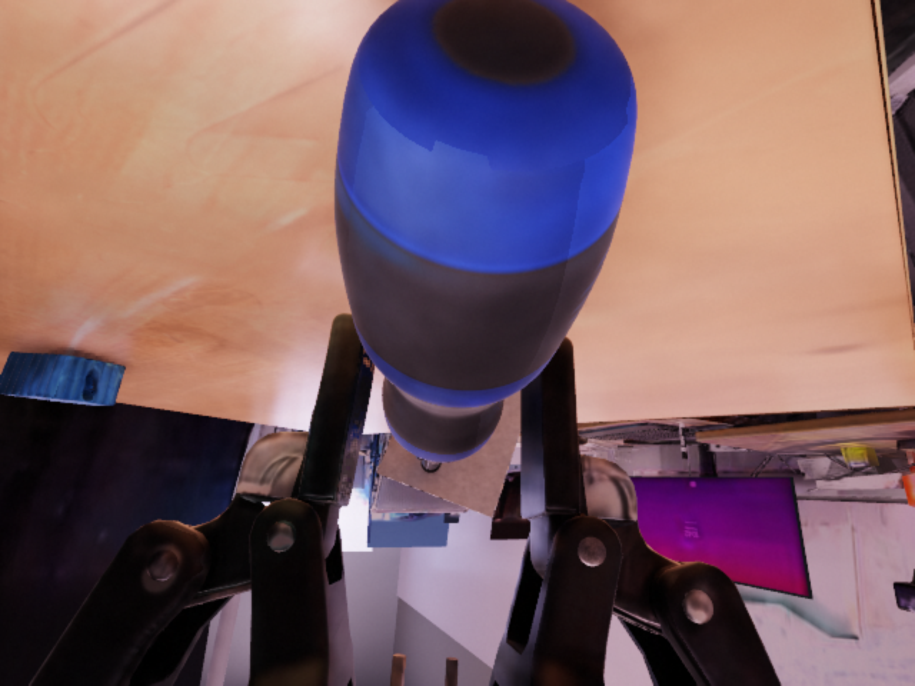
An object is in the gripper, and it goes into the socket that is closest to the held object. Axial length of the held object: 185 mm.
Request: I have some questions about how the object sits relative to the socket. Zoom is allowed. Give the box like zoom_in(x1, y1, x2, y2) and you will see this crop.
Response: zoom_in(360, 340, 510, 490)
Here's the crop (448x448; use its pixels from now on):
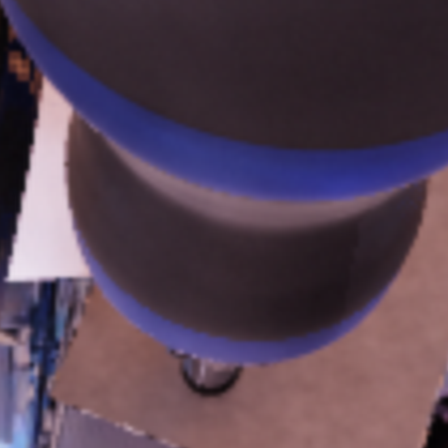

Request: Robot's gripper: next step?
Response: Tilt the object's back end 9° toward the bottom of the picture, pivoting on its leading end. Then slide it straight in.

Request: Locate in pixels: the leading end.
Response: (210, 361)

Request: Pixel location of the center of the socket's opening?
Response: (212, 364)

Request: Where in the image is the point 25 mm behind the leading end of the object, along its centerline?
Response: (218, 320)

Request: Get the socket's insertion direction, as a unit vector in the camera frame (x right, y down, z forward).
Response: [-0.07, 0.30, 0.95]

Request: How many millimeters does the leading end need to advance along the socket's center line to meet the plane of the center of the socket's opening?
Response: Hard to tell when looking along the axis: about 0 to 16 mm. A side view would settle it.

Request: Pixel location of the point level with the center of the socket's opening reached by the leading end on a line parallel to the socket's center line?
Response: (210, 361)

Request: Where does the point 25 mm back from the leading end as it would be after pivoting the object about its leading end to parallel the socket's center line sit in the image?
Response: (214, 350)

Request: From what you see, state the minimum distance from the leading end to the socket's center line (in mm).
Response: 0 mm
